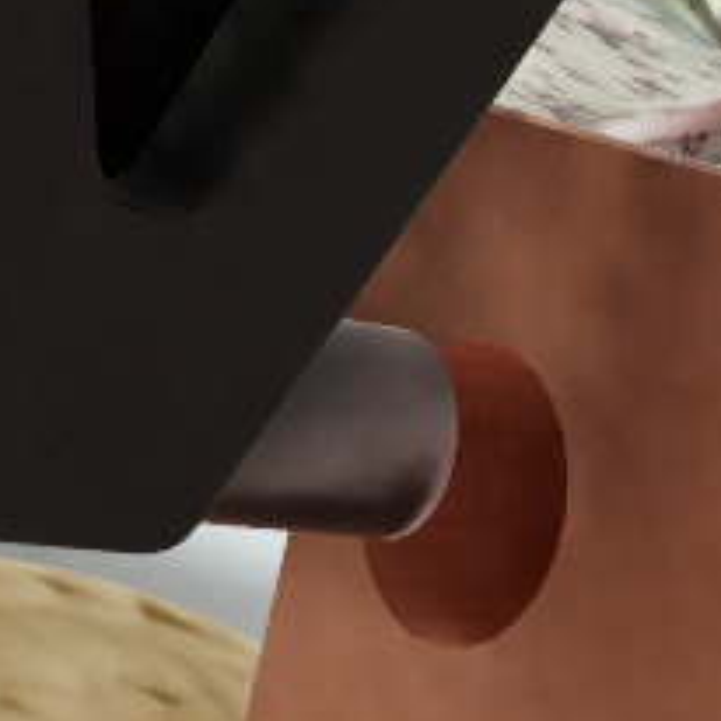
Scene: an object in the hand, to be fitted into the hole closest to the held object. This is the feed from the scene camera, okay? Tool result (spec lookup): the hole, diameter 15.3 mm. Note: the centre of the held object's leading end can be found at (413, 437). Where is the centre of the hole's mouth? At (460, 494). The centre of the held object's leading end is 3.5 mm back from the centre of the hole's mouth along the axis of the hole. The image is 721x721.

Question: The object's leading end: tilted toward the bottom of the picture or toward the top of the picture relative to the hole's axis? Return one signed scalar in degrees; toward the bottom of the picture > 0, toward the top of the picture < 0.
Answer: -1
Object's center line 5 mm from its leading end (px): (331, 427)
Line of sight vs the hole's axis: 49°
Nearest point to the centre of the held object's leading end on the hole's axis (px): (406, 487)
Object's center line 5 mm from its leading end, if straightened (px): (332, 424)
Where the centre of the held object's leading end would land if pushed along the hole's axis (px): (467, 445)
